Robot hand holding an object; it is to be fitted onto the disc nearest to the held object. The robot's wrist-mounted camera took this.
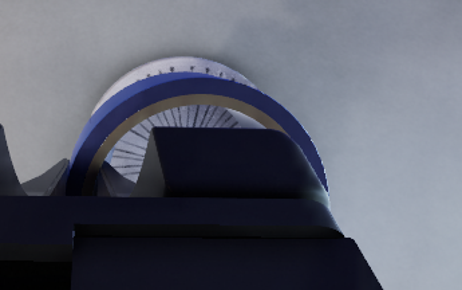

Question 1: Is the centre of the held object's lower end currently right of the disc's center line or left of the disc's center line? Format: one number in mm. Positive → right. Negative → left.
-6
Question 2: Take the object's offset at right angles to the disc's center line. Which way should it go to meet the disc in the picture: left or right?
Right
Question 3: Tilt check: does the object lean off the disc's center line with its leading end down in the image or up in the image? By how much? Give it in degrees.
up, 5°
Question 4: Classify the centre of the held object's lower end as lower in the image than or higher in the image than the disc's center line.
lower
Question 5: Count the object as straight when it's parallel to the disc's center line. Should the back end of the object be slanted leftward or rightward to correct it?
It should be slanted leftward.
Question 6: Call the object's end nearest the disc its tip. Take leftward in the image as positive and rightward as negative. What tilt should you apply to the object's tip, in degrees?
-4°
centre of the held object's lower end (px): (182, 183)
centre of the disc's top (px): (186, 164)
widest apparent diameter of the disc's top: 225 px
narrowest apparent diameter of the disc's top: 212 px
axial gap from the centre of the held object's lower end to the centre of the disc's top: 21 mm
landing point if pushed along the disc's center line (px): (174, 170)
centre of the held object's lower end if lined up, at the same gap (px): (196, 175)
